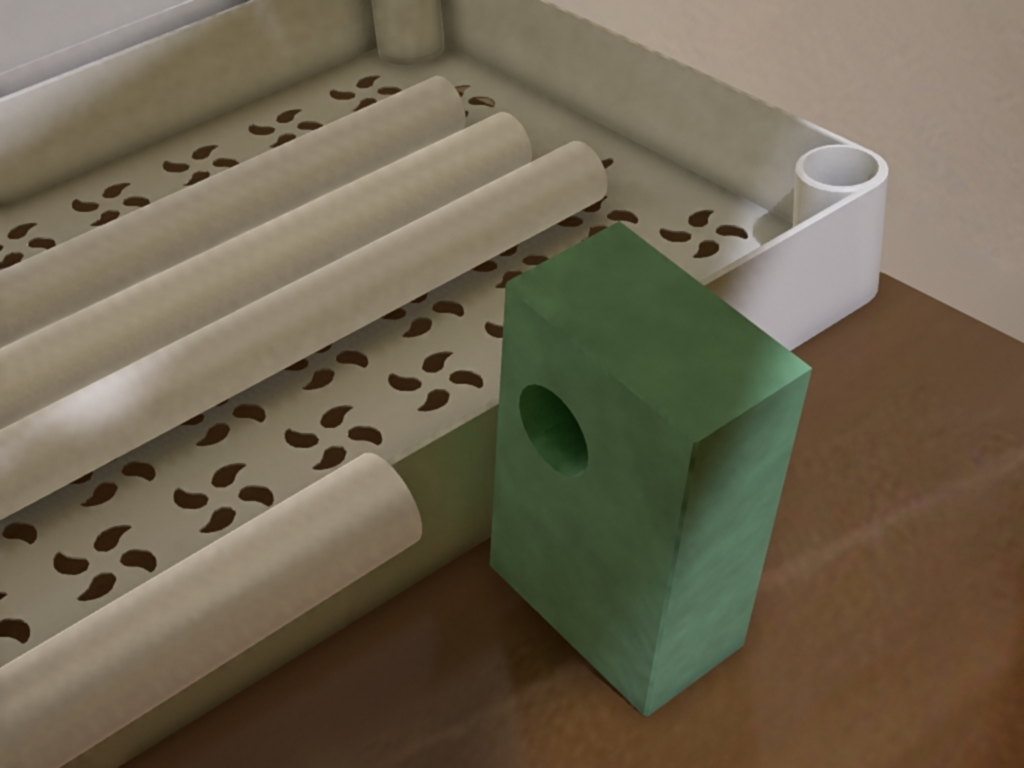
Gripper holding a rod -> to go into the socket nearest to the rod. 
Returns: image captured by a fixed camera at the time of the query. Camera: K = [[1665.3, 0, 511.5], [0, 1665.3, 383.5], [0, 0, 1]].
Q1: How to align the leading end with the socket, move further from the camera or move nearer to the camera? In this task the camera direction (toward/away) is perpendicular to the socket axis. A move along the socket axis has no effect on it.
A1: Nearer
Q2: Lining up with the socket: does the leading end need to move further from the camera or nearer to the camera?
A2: Nearer
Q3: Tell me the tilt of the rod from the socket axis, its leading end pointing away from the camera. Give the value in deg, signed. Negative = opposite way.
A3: 0
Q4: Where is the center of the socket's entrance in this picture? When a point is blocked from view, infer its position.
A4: (553, 431)
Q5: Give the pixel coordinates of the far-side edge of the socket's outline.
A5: (531, 443)
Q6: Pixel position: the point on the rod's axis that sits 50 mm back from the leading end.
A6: (131, 655)
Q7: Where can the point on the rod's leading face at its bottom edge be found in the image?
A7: (417, 541)
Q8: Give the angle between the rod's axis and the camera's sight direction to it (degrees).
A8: 68°
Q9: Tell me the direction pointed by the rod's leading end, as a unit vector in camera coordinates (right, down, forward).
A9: [0.76, -0.45, 0.47]
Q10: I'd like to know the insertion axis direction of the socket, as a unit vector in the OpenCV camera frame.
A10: [0.76, -0.44, 0.47]
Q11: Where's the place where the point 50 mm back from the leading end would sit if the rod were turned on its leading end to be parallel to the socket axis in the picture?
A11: (129, 652)
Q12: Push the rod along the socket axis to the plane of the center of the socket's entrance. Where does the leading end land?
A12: (532, 413)
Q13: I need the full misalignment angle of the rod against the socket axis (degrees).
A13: 1°
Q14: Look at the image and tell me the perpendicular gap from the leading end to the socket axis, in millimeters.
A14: 5.4 mm
